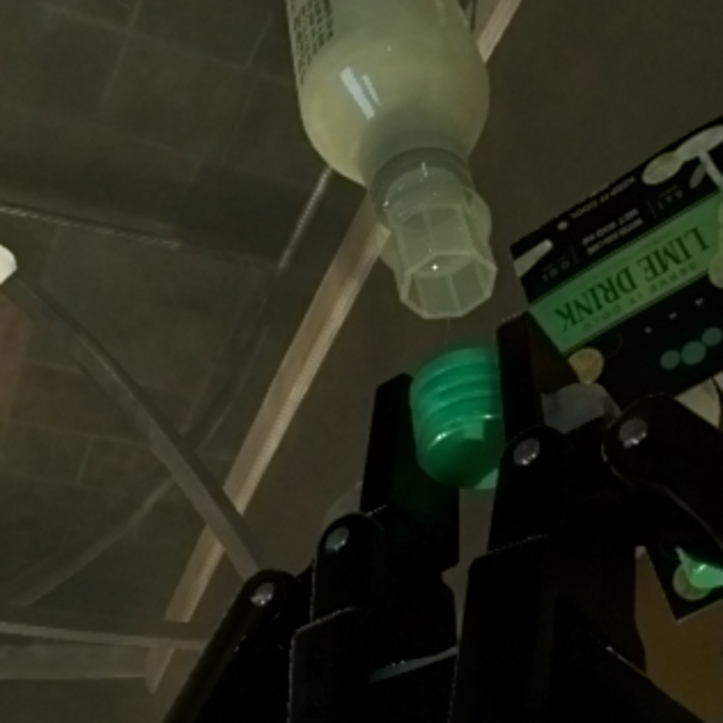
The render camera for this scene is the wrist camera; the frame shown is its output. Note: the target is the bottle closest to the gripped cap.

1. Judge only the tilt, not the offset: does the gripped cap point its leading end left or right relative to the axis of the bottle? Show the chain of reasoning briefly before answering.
Leading end at (472, 386)
10 mm back along its center line: (478, 426)
If it were straight, that would be at (483, 424)
The difference has a component of 5.0 px left
At about 5.1 px/mm, that's 5.0 / 5.1 = 1.0 mm
Its rear end leans asin(1.0 / 10) = 6° that way, so its leading end points right
Answer: Right

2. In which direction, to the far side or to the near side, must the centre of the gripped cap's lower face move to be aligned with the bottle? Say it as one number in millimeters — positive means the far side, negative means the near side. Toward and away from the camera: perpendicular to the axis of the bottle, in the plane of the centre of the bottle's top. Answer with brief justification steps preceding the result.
Leading end at (472, 386), bottle at (448, 285)
Gap along the axis ≈ 14.8 mm
Pushed straight on, it lands at (457, 333)
Its miss has a component of 48.6 px to the far side
Scale that way ≈ 3.27 px/mm
Offset = 48.6 / 3.27 = 14.9 mm
Answer: -14.9
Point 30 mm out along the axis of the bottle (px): (481, 400)
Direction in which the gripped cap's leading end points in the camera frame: [-0.15, -0.71, 0.68]
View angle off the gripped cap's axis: 52°
